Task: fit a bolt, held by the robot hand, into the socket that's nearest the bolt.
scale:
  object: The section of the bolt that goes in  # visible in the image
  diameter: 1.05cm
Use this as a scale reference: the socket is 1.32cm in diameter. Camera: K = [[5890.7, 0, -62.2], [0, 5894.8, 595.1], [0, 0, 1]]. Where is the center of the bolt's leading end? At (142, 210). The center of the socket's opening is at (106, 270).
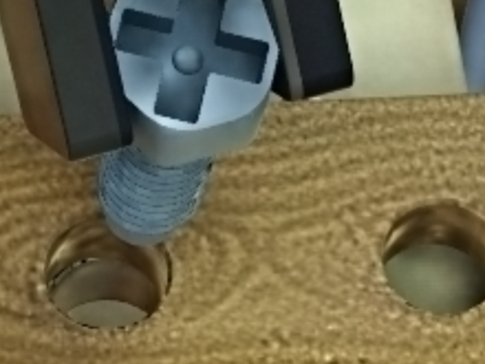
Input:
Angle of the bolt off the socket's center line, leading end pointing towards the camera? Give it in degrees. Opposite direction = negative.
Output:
-10

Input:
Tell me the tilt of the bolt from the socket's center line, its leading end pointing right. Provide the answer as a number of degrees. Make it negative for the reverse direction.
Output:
-3

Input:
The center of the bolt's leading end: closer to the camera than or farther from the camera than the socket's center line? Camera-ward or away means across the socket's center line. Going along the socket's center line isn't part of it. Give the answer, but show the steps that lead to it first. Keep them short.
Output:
Leading end at (142, 210), socket at (106, 270)
Gap along the axis ≈ 4.6 mm
Pushed straight in, it lands at (139, 230)
Its miss has a component of 43.6 px farther from the camera
Scale that way ≈ 8.3 px/mm
Offset = 43.6 / 8.3 = 5.3 mm
Final answer: Farther
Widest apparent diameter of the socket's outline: 124 px
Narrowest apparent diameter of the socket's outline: 109 px
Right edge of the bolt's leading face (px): (181, 215)
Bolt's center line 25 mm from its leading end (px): (164, 135)
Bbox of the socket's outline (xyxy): [44, 215, 167, 325]
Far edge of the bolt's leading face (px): (146, 173)
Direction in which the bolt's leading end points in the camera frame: [-0.06, 0.24, 0.97]
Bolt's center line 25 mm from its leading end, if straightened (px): (155, 96)
